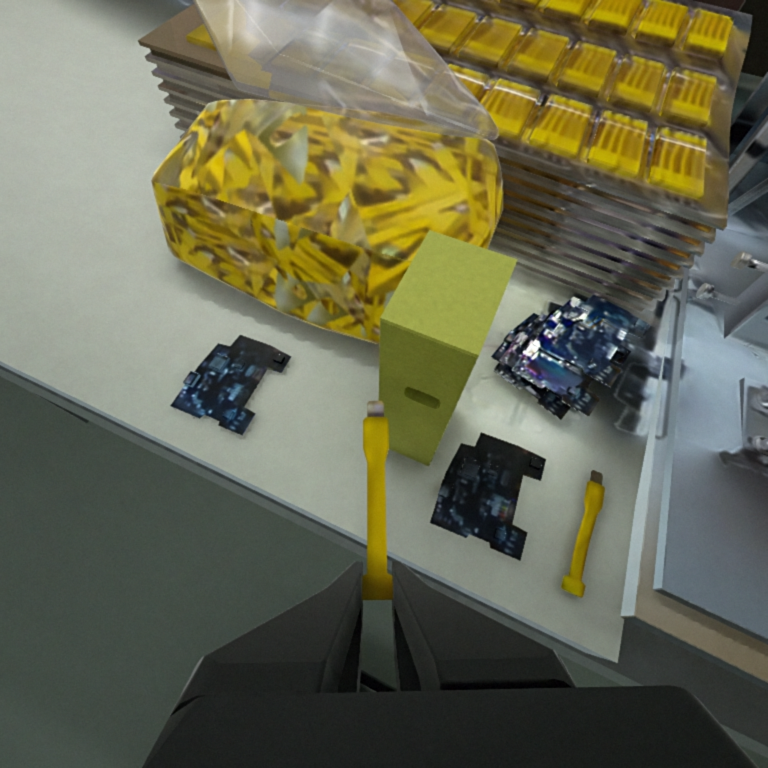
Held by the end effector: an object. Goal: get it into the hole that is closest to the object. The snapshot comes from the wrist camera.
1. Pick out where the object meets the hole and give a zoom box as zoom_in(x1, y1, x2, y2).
zoom_in(230, 330, 460, 560)
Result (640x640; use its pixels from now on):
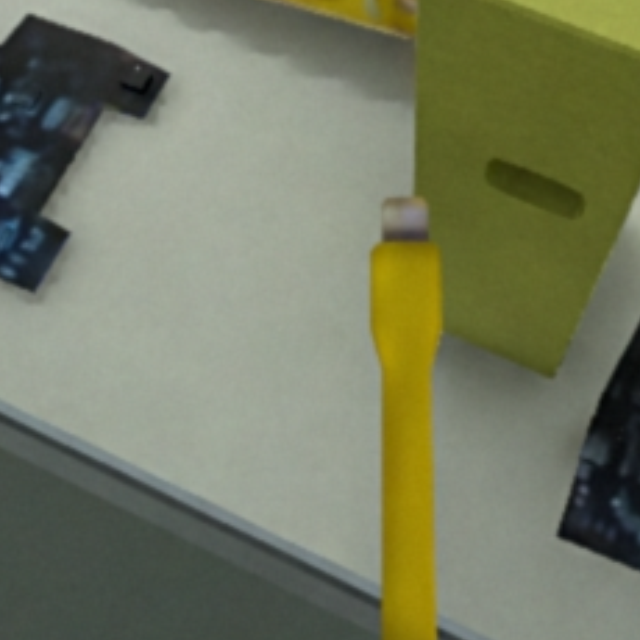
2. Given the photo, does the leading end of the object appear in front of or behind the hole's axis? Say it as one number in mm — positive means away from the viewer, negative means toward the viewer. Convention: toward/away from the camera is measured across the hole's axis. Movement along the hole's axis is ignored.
-2.3
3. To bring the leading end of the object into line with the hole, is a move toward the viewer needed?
no
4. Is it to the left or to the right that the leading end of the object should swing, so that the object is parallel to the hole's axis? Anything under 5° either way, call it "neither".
right
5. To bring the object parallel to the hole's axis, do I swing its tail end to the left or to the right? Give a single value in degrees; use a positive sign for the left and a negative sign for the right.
25.1
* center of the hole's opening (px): (534, 189)
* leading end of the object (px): (404, 199)
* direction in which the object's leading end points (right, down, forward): [-0.02, -0.89, 0.45]
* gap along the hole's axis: 11.0 mm
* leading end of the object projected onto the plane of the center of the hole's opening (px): (437, 135)
